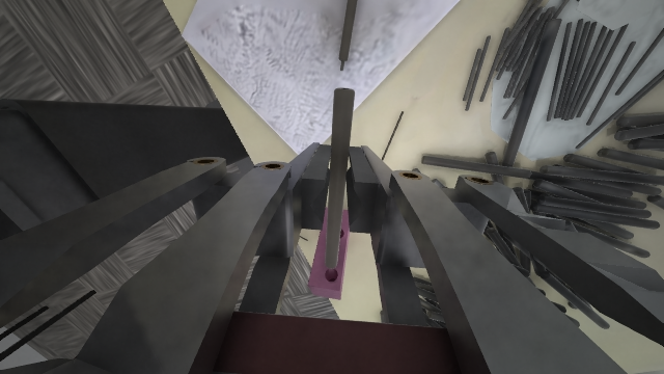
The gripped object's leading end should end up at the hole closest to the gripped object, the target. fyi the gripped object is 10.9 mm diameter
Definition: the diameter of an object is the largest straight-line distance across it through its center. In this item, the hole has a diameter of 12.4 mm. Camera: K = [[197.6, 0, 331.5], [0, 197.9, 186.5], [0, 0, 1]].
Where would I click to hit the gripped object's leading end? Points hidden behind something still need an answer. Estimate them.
(331,264)
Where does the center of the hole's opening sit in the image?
(331,274)
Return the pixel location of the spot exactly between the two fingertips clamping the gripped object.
(339,161)
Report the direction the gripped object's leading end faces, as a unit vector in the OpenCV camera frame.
[-0.05, 0.85, 0.52]
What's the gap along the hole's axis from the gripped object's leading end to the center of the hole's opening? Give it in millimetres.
Unclear from nearly end-on: about 9 to 30 mm. A look from the side would help.
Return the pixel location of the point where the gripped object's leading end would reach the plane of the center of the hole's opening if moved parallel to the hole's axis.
(332,271)
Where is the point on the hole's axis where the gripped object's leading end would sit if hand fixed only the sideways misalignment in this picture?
(330,267)
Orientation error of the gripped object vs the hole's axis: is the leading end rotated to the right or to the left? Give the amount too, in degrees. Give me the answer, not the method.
left, 9°
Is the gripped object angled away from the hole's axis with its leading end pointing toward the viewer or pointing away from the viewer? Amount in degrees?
toward, 19°
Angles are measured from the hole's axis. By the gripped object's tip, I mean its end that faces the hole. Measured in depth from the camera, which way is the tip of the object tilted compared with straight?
Toward the camera
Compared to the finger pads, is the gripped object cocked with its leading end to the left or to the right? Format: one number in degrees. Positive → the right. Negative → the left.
0
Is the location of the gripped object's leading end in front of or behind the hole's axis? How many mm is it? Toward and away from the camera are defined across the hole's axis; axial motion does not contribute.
behind, 2.4 mm
